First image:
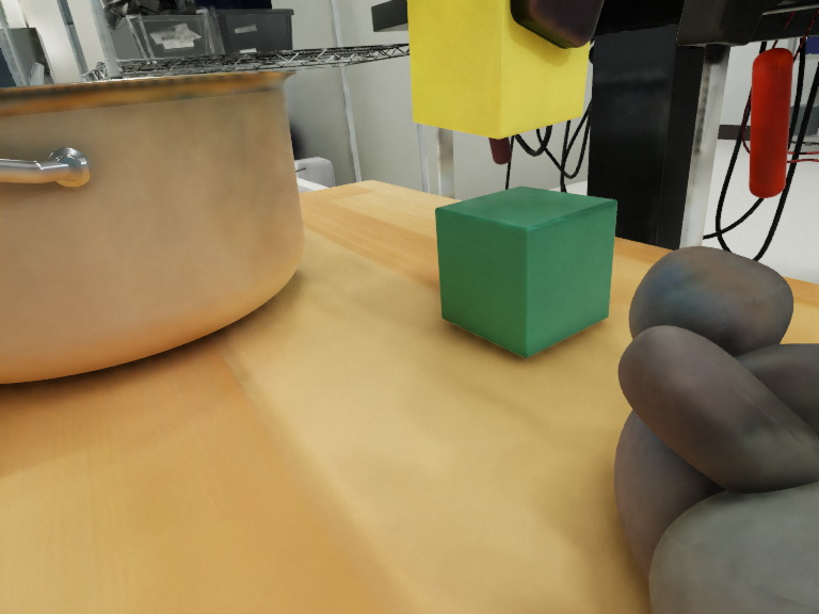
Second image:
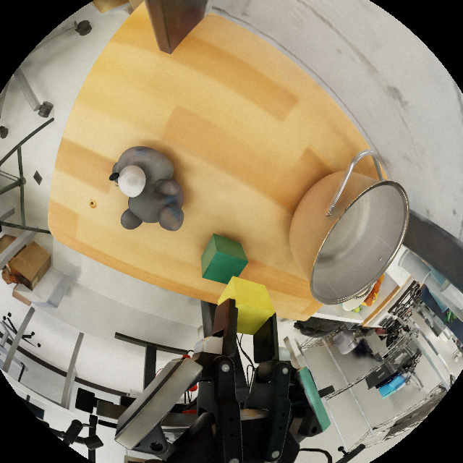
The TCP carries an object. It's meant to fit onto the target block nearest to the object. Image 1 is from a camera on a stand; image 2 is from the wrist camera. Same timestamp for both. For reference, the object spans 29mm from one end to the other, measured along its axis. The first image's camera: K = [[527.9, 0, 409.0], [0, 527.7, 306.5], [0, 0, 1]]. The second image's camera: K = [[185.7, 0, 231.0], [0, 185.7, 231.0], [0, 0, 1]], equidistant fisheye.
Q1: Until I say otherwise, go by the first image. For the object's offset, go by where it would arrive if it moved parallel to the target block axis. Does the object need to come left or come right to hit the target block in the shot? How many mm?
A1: Right, 6.2 mm
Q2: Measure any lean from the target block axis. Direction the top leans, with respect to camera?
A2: Toward the camera.
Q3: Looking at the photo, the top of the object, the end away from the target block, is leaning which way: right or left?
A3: right
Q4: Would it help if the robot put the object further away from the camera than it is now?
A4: No
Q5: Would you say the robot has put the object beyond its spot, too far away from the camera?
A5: Yes
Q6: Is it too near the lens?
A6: No
